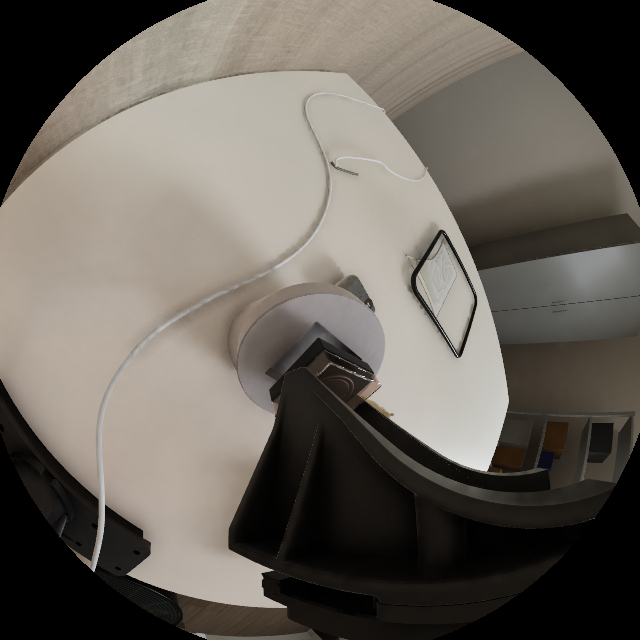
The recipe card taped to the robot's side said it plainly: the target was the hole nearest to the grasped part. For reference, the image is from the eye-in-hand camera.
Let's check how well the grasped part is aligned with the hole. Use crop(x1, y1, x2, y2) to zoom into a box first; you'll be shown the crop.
crop(190, 210, 400, 420)
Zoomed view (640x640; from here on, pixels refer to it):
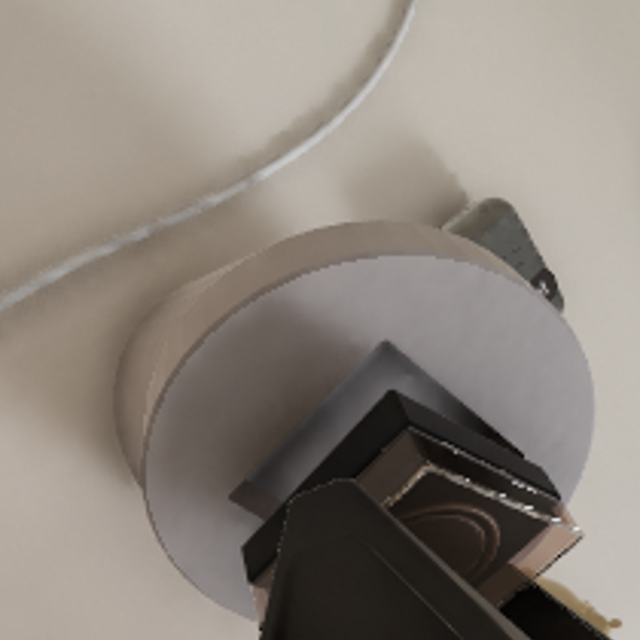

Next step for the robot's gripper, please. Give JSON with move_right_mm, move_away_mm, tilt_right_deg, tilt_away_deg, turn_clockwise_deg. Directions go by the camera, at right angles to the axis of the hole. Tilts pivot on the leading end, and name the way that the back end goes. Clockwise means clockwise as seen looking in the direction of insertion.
{"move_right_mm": -0.2, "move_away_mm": 1.8, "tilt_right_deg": 0, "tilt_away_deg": -9, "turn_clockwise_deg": 6}

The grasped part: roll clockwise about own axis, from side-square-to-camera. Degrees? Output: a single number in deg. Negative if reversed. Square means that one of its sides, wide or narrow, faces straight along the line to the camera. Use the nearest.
-33

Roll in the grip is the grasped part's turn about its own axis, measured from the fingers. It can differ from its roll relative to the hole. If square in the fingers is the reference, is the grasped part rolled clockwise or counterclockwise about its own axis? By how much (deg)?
Counterclockwise, 6°

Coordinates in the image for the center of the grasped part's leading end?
(397, 508)

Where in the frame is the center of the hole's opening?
(383, 478)

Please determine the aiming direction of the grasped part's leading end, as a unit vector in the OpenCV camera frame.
[-0.30, -0.55, 0.78]

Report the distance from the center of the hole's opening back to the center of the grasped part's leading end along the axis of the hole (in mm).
11 mm

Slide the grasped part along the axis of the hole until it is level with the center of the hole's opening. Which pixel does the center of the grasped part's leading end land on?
(382, 471)
